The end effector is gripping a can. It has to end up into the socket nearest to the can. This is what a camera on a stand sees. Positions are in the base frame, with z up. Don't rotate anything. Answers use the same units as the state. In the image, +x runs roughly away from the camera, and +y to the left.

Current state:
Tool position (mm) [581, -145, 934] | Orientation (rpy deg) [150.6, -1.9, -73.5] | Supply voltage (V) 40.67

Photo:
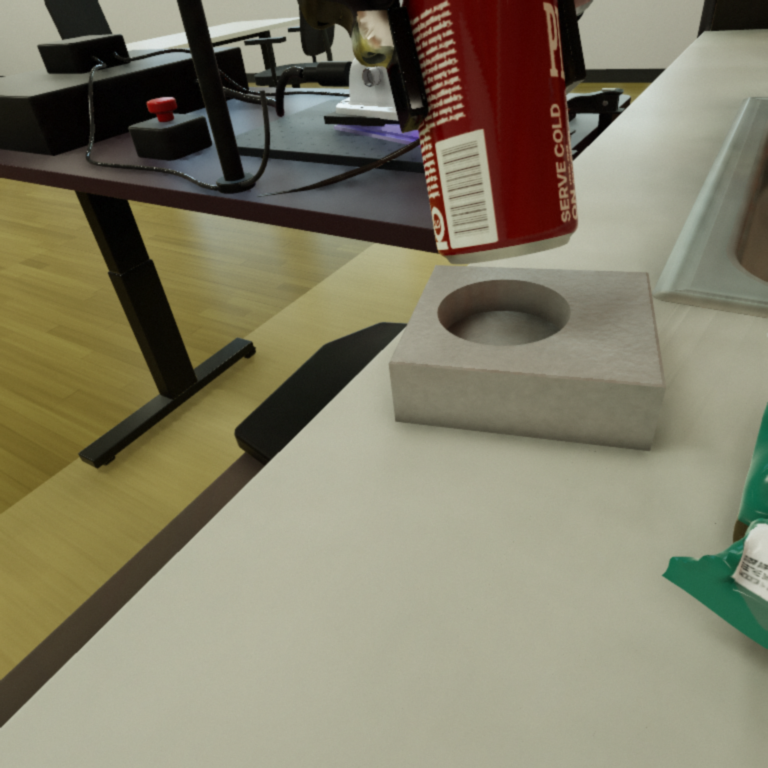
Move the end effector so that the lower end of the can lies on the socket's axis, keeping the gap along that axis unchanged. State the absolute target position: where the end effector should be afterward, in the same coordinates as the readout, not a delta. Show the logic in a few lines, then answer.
Now at [581, -145, 934]
Move by [4, 1, 0]
x: 581 + 4 = 585
y: -145 + 1 = -144
z: 934 + 0 = 934
So: [585, -144, 934]
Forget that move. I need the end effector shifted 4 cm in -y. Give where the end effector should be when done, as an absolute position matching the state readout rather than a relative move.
[581, -185, 934]
